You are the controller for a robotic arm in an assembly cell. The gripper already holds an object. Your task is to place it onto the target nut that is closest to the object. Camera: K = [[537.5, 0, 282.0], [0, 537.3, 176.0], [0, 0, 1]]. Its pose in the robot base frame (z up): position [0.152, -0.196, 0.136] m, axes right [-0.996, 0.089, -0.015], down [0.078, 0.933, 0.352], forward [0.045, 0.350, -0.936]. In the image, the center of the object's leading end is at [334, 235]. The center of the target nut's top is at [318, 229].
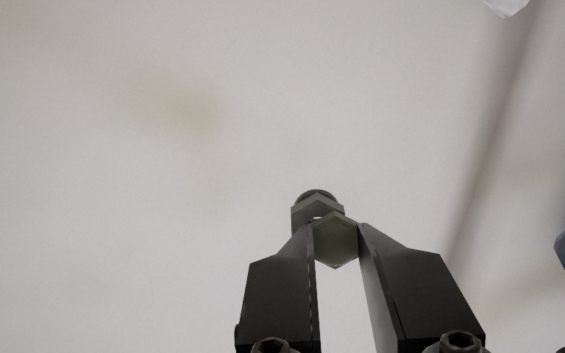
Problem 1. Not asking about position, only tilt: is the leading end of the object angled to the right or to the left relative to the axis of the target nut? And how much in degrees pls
0°

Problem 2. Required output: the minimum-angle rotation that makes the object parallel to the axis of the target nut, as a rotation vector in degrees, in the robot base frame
[0, 0, 0]

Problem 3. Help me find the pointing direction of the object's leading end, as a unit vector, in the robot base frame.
[0.00, 0.01, -1.00]

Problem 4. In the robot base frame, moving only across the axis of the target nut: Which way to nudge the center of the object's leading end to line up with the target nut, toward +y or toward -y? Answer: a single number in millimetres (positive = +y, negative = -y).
-1

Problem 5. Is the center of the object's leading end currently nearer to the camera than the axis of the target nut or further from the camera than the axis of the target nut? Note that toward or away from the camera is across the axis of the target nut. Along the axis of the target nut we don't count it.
Further
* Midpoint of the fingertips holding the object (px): [333, 232]
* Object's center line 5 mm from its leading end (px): [335, 245]
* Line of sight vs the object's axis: 27°
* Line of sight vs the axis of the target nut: 26°
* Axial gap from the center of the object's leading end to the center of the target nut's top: 2 mm
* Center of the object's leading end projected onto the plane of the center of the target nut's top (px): [333, 232]
